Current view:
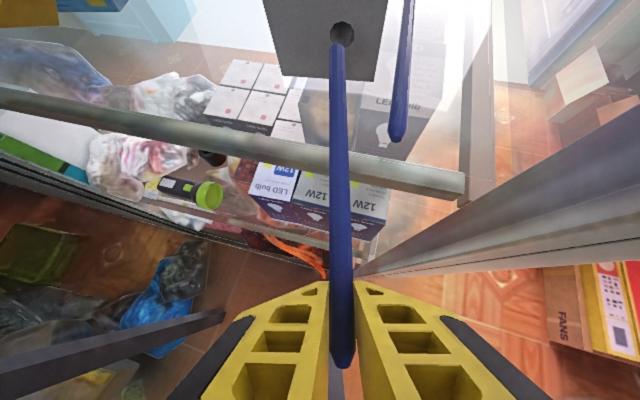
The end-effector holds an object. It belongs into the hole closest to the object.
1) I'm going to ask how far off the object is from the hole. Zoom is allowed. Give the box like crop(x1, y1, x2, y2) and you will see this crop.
crop(260, 0, 420, 160)
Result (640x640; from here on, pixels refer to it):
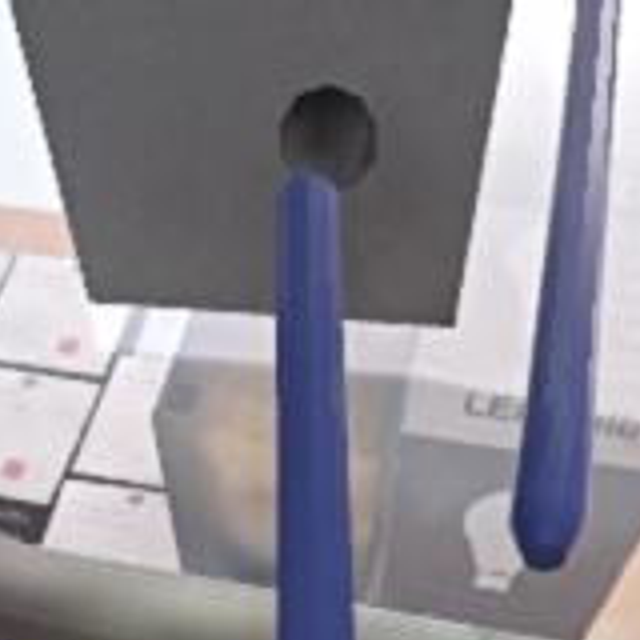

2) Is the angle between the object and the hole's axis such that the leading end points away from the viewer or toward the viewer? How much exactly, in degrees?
Toward, 9 degrees

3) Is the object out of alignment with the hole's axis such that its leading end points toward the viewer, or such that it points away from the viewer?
Toward

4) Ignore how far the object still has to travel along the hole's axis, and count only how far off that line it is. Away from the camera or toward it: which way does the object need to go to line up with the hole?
away

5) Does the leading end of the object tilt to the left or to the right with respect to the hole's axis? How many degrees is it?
Left, 12 degrees

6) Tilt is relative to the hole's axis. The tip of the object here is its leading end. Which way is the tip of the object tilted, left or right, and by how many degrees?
Left, 12 degrees

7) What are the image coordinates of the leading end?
[307, 202]

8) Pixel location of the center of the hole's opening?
[328, 142]

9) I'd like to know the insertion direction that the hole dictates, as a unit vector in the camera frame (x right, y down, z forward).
[0.19, -0.92, 0.34]

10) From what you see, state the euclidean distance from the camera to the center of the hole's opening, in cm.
15.0 cm

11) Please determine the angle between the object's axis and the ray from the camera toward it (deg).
46 degrees

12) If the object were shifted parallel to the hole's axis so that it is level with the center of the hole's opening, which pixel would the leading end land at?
[331, 99]
